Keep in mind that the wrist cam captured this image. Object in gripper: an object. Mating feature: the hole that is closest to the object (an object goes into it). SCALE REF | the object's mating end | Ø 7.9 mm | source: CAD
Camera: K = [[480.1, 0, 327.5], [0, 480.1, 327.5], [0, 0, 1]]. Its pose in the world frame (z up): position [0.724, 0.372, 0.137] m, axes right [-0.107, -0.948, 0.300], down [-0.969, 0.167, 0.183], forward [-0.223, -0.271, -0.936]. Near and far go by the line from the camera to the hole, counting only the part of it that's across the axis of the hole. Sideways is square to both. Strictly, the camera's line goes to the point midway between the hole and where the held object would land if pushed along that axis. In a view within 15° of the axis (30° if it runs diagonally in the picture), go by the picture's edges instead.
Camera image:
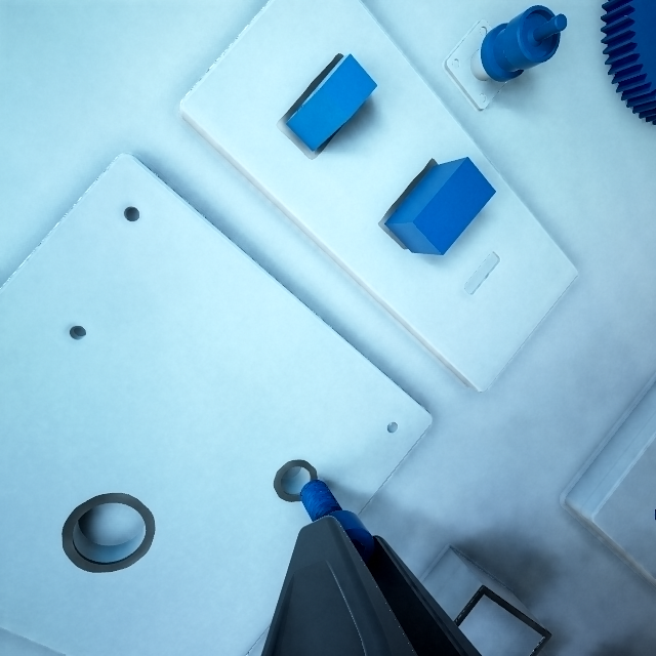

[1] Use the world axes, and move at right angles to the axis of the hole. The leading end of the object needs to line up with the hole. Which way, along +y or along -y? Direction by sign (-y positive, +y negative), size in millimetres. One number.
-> -3.6
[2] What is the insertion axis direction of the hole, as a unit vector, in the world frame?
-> [0.00, 0.00, -1.00]
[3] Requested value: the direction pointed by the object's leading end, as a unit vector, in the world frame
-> [-0.01, 0.02, -1.00]
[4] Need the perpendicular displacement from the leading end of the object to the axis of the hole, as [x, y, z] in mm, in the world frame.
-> [1.8, 3.6, 0.0]
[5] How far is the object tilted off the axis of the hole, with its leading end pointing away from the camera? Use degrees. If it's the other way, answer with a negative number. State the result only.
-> 0
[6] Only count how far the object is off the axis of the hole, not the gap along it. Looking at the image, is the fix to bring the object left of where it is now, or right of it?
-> The fix is to bring it left.
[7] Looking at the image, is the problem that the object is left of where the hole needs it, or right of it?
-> It's right of it.
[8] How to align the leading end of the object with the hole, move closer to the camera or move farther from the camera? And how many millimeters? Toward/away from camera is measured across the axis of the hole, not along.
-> 2.8 mm closer
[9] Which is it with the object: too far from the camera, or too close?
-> Too far from the camera, 2.8 mm.
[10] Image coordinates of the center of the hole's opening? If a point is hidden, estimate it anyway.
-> (295, 481)
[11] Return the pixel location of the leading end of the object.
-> (313, 492)
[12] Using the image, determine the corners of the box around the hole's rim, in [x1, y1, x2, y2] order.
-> [280, 466, 310, 495]
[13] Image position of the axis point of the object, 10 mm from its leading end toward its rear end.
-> (324, 511)
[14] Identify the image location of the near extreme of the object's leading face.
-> (307, 480)
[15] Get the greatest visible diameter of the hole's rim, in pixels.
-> 32
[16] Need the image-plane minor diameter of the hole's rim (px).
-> 27
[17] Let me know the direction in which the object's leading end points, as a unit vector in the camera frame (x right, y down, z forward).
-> [-0.32, -0.17, 0.93]
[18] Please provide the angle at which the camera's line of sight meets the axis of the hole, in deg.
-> 31
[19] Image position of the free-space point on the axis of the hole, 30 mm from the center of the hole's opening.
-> (327, 546)
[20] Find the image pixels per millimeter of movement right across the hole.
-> 3.6
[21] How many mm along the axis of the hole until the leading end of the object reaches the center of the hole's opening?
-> 4.8 mm
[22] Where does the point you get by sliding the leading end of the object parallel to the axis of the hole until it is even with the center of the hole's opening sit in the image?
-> (309, 483)
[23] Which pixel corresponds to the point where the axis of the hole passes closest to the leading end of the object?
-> (300, 489)
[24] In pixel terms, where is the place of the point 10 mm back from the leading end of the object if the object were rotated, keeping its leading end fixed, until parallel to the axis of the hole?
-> (324, 511)
